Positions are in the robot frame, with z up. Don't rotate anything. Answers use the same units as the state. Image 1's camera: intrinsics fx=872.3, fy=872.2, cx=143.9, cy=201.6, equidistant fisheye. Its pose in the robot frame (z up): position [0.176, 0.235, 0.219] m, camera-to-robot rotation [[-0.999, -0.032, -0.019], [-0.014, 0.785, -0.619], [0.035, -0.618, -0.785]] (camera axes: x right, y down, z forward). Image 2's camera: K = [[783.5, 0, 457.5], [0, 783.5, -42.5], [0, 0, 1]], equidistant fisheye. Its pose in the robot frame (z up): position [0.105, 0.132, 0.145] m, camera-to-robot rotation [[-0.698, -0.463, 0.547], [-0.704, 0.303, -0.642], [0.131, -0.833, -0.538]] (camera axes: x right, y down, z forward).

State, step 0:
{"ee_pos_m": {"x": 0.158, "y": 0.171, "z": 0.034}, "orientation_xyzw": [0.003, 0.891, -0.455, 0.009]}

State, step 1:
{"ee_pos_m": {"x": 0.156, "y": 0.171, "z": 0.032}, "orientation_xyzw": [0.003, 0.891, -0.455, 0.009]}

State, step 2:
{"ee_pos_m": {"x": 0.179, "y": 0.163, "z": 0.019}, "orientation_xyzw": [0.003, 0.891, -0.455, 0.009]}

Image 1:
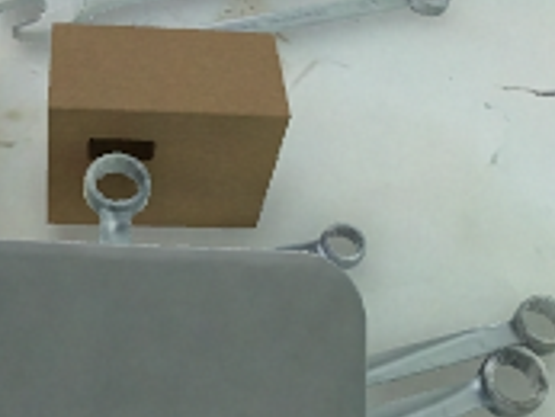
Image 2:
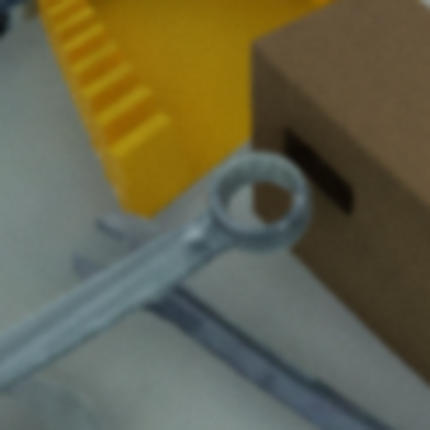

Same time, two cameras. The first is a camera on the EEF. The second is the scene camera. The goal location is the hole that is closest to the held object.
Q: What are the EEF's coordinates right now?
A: {"x": 0.179, "y": 0.163, "z": 0.019}

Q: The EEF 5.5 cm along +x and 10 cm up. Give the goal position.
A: {"x": 0.234, "y": 0.163, "z": 0.119}
